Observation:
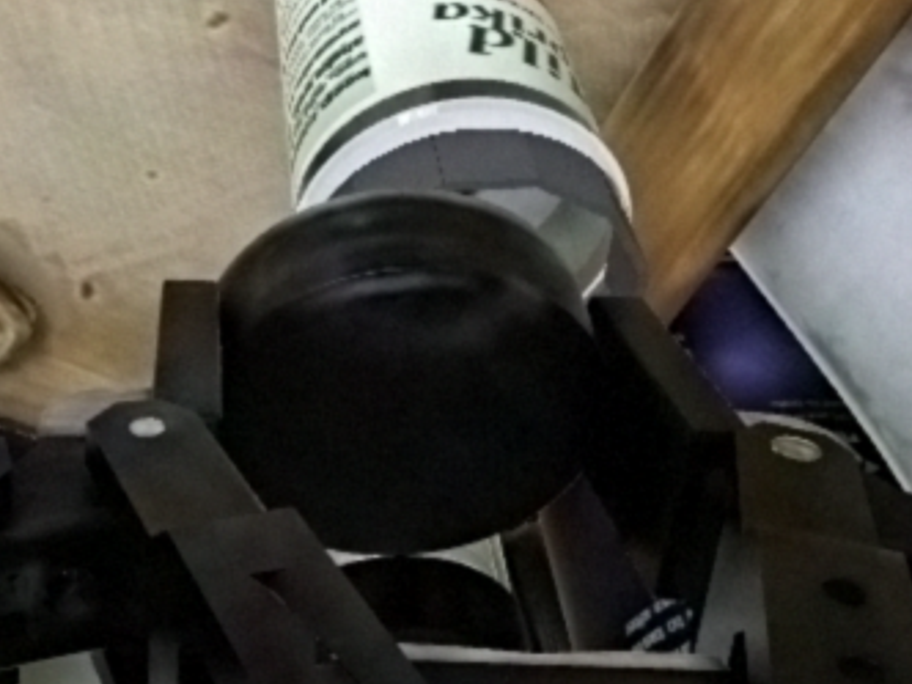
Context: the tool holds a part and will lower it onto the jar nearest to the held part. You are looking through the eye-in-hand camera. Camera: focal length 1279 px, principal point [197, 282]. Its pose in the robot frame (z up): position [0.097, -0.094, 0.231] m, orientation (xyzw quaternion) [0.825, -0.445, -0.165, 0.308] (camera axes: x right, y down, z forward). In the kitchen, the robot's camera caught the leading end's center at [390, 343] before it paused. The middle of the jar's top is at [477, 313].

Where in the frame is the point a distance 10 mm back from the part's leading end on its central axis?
[398, 395]
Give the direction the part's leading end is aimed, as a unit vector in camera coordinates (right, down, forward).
[0.01, -0.62, 0.78]
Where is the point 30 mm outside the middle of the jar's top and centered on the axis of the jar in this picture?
[520, 485]
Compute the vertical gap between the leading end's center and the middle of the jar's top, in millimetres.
2.5
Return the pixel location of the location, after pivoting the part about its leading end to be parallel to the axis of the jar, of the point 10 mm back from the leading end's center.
[399, 397]
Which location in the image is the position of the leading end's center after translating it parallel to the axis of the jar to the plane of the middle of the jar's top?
[388, 331]
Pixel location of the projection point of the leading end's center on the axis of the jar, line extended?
[480, 325]
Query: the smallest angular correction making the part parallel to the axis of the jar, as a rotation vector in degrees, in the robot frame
[2, -2, 0]
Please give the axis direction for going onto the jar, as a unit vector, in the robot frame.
[0.00, 0.00, -1.00]
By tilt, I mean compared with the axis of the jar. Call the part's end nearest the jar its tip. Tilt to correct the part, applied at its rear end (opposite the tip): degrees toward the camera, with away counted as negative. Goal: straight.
-2.4°
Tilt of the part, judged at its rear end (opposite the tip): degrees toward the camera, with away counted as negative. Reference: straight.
2.4°
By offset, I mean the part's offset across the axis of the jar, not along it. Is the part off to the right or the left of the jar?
It's off to the left.
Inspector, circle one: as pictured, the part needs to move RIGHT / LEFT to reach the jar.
Right
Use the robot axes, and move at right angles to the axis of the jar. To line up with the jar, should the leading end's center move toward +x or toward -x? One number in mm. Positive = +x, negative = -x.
+9.2
